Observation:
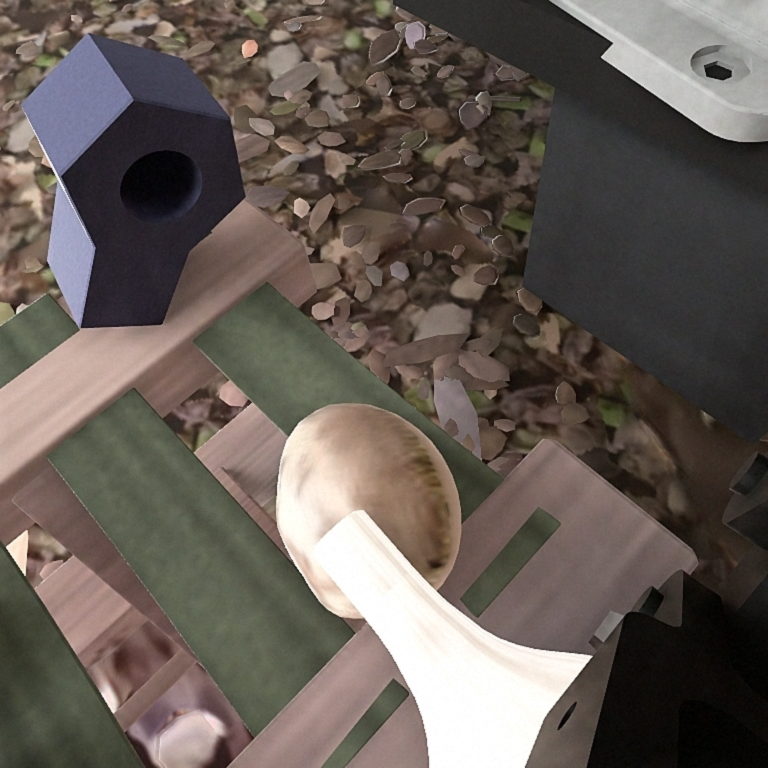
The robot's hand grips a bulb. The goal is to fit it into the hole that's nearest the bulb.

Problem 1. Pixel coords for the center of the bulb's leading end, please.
x=335, y=529
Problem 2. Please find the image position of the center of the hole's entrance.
x=162, y=188
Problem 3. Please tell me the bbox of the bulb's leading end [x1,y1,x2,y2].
[310, 506, 360, 552]
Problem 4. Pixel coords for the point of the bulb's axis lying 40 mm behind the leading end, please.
x=504, y=725
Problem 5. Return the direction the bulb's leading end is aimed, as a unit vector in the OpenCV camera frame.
[-0.67, -0.70, 0.24]
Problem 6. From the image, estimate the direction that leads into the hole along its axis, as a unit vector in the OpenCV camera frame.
[-0.53, -0.72, 0.45]
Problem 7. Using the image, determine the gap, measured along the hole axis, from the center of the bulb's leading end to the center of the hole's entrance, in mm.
90.7 mm
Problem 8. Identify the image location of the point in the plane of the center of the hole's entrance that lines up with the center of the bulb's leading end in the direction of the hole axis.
x=142, y=211
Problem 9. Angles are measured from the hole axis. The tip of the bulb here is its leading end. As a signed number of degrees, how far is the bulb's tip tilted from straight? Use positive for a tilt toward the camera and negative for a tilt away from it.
+11°
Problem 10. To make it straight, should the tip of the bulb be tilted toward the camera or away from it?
The tip should be tilted 11° away from the camera.
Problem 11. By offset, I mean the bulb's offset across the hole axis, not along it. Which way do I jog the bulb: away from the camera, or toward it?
toward
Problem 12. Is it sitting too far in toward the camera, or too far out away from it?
Too far out away from it
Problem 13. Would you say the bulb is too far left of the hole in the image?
Yes
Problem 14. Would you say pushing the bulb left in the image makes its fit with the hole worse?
Yes
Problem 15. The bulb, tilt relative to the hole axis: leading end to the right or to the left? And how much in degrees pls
Left, 9°
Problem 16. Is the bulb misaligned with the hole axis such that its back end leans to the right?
Yes
